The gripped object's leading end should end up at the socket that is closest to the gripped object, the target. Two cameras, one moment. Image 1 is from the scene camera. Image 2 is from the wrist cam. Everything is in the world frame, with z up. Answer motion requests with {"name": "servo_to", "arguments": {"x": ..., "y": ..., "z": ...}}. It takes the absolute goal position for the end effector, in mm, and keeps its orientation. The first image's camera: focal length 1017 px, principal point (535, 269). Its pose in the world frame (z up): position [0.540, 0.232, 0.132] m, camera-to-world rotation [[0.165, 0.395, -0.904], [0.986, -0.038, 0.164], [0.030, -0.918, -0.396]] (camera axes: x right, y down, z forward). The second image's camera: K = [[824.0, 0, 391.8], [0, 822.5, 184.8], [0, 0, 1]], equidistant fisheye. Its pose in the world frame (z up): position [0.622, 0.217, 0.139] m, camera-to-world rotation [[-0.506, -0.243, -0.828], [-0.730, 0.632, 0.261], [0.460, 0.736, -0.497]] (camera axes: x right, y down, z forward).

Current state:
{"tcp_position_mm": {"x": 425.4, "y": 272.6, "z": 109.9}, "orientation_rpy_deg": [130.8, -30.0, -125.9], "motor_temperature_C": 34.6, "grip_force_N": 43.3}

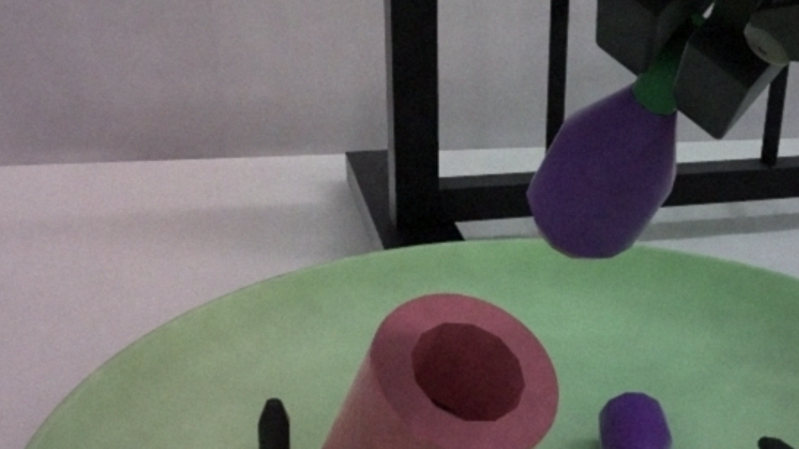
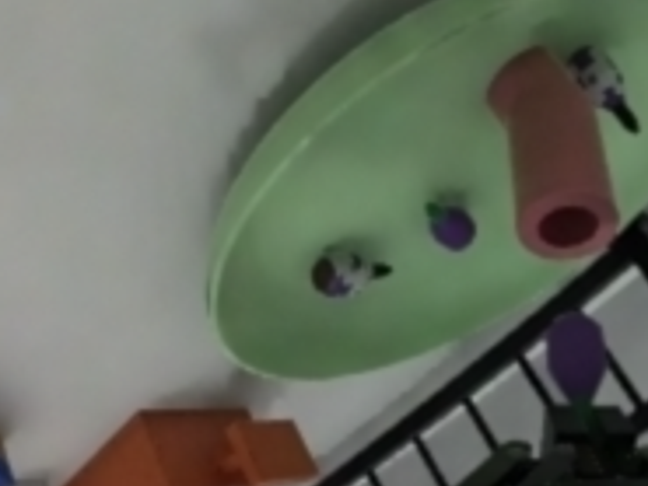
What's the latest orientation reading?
[130.8, -30.0, -125.9]
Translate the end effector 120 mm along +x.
{"name": "servo_to", "arguments": {"x": 545.4, "y": 272.6, "z": 109.9}}
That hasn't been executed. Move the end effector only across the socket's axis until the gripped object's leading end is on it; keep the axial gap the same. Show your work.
Now at {"x": 425.4, "y": 272.6, "z": 109.9}
Move by {"x": 3.9, "y": -4.3, "z": -0.5}
x: 425.4 + 3.9 = 429.3
y: 272.6 - 4.3 = 268.3
z: 109.9 - 0.5 = 109.4
Final answer: {"name": "servo_to", "arguments": {"x": 429.3, "y": 268.3, "z": 109.4}}
